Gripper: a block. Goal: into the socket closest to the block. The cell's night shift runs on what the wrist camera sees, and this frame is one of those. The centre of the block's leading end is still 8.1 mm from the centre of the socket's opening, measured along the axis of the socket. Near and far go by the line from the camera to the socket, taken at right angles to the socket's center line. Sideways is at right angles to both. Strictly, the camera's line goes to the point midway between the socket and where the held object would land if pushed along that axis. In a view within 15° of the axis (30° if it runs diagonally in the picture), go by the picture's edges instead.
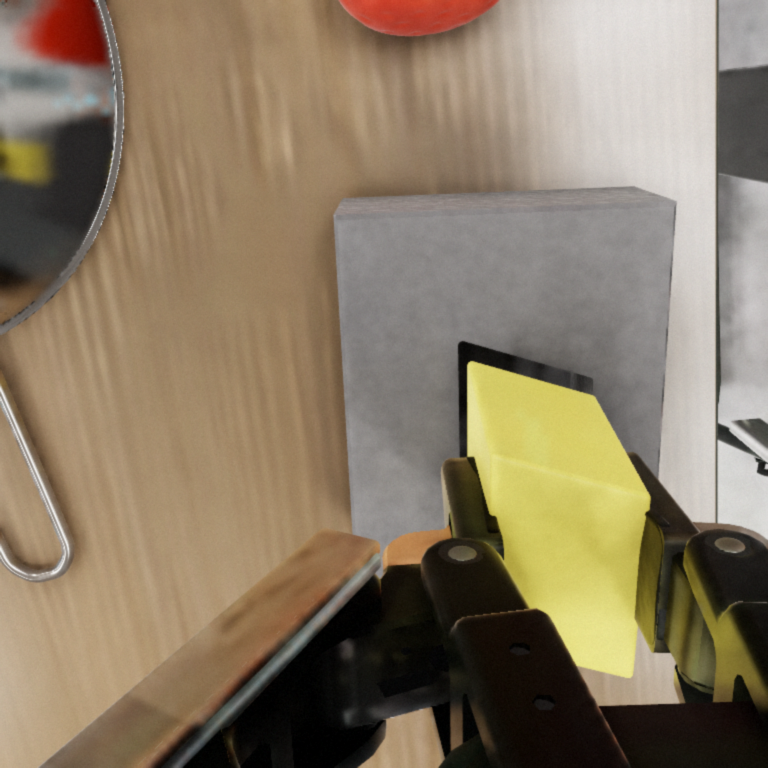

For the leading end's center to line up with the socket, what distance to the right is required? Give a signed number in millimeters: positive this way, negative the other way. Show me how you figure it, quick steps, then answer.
Leading end at [529, 460], socket at [525, 447]
Gap along the axis ≈ 8.1 mm
Pushed straight in, it lands at [523, 446]
Its miss has a component of 0.8 px to the left
Scale that way ≈ 4.49 px/mm
Offset = 0.8 / 4.49 = 0.2 mm
So: 0.2
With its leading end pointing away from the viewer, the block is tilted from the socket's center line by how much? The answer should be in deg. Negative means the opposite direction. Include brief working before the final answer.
Leading end at [529, 460]
30 mm back along its center line: [555, 540]
If it were straight, that would be at [553, 526]
The difference has a component of 13.8 px away from the viewer
At about 4.87 px/mm, that's 13.8 / 4.87 = 2.8 mm
Its back end leans asin(2.8 / 30) = 5° that way, so its leading end points toward the viewer
So: -5
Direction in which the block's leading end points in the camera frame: [0.00, -0.40, 0.91]
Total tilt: 6°
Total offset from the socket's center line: 0.5 mm
